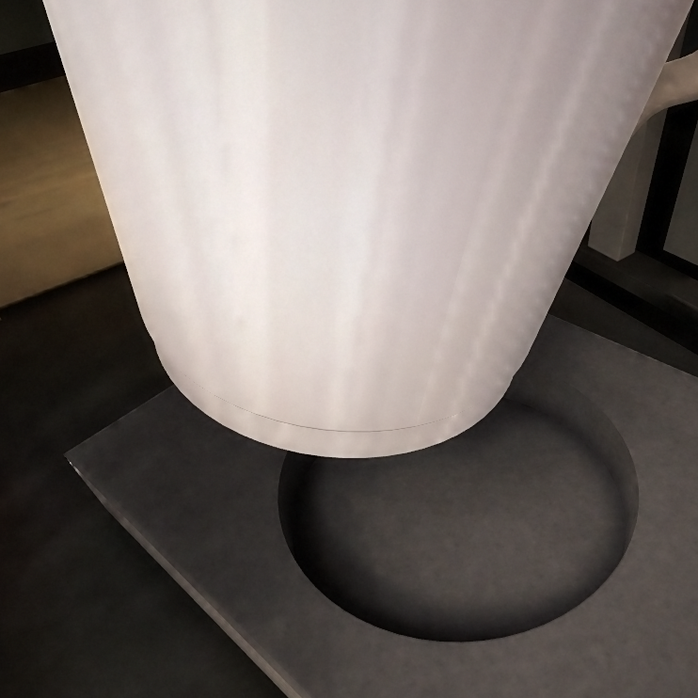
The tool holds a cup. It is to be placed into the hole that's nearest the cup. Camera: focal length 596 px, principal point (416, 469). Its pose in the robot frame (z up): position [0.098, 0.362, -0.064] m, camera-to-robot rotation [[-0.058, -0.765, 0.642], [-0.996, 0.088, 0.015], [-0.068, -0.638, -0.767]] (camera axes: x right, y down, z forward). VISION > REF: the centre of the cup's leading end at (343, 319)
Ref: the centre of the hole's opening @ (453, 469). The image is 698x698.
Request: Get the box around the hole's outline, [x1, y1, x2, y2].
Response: [278, 353, 638, 642]

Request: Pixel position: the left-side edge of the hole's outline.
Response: (273, 491)

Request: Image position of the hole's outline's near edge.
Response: (484, 640)

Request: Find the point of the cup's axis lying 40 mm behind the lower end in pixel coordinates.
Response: (359, 63)

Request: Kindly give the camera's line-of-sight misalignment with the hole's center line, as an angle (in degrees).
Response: 40 degrees

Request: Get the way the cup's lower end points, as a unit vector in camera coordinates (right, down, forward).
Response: [-0.15, 0.61, 0.78]

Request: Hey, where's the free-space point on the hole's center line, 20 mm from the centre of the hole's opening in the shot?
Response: (450, 390)

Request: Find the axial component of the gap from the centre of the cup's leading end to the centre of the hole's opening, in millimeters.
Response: 22.5 mm

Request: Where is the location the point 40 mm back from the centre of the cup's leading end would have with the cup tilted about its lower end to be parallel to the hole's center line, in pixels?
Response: (292, 57)

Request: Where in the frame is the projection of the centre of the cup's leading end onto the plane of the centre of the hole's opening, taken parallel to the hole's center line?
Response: (360, 409)

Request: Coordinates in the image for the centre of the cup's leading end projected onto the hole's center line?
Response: (450, 379)

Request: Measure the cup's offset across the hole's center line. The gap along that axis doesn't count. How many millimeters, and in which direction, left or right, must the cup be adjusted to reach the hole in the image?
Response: 16.6 mm, right

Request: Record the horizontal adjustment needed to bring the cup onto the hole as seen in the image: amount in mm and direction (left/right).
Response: 16.6 mm right

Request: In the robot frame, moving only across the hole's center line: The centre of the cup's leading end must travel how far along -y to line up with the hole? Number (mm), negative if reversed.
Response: 17.4

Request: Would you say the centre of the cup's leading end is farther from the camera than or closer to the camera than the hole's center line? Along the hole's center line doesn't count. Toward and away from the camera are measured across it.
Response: farther

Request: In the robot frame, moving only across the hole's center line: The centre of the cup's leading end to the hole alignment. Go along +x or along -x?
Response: -x

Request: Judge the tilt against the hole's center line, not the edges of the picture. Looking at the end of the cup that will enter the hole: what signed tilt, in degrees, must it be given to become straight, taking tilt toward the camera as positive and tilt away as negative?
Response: 3°

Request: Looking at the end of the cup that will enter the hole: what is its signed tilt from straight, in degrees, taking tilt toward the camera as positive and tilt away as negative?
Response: -3°

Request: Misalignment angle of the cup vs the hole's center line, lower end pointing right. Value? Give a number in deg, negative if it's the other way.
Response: -12

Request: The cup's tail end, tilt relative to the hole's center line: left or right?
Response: right

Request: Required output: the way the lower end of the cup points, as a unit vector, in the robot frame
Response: [0.04, 0.21, -0.98]

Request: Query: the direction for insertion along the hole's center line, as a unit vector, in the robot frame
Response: [0.00, 0.00, -1.00]
